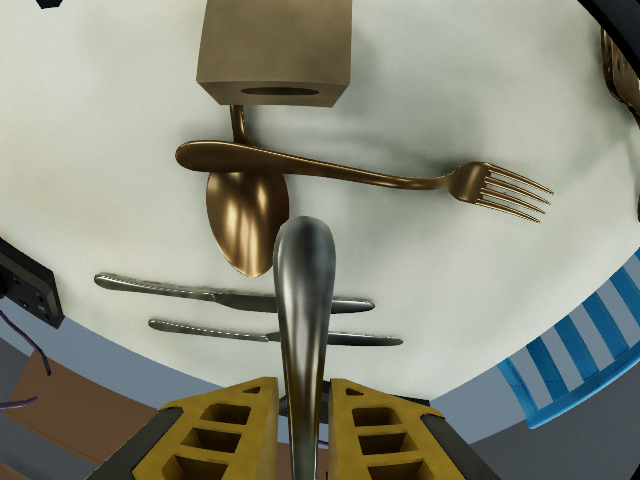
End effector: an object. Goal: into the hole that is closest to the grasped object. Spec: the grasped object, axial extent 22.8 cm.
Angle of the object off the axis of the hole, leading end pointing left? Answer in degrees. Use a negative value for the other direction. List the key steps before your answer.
Leading end at [305, 215]
50 mm back along its center line: [301, 386]
If it were straight, that would be at [301, 369]
The difference has a component of 1.2 px left
At about 3.23 px/mm, that's 1.2 / 3.23 = 0.4 mm
Its back end leans asin(0.4 / 50) = 0° that way
Final answer: 0
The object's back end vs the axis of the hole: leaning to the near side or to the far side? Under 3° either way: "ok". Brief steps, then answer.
If it were straight, the object would be seen about 98° from end-on
It's seen about 87° from end-on
Its back end leans 98 - 87 = 11° to the near side, so its leading end points to the far side
Final answer: near side
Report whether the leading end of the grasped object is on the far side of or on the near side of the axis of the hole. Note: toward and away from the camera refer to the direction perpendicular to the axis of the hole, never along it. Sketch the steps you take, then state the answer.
Leading end at [305, 215], hole at [279, 91]
Gap along the axis ≈ 31.8 mm
Pushed straight in, it lands at [310, 97]
Its miss has a component of 4.8 px to the far side
Scale that way ≈ 0.97 px/mm
Offset = 4.8 / 0.97 = 4.9 mm
Final answer: far side
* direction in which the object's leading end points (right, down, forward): [0.03, -1.00, -0.02]
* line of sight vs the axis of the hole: 75°
